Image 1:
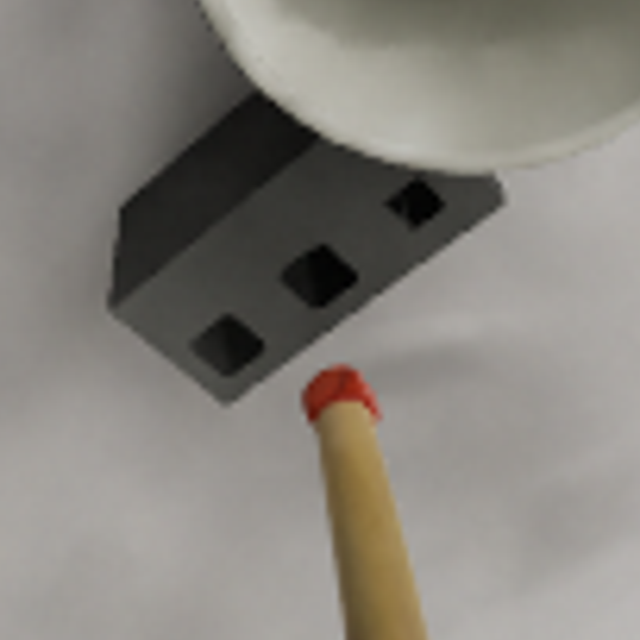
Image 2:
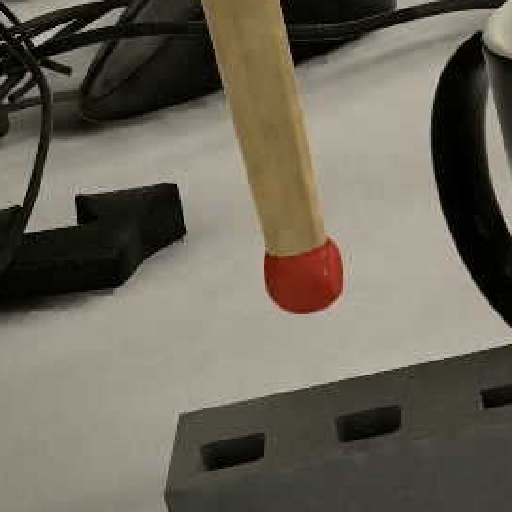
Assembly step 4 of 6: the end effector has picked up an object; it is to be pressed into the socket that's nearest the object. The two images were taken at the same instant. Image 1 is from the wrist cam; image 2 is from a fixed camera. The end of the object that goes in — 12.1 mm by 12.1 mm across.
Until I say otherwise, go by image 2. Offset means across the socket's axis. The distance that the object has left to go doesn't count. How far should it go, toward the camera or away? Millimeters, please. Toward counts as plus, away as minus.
-6 mm

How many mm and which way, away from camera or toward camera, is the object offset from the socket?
6 mm toward the camera.

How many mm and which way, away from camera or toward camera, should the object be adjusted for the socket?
6 mm away from the camera.

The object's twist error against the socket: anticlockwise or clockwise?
The twist error is clockwise.

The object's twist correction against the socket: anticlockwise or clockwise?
The twist correction is anticlockwise.

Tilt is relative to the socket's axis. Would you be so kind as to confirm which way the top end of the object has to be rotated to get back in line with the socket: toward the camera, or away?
Away

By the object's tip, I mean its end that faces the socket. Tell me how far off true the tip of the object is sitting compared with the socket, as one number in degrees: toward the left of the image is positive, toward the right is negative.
1.5°

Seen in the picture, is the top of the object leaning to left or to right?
right

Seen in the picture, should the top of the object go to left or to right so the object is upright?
left

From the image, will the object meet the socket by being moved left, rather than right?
No

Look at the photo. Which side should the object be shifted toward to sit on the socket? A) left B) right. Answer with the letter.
B
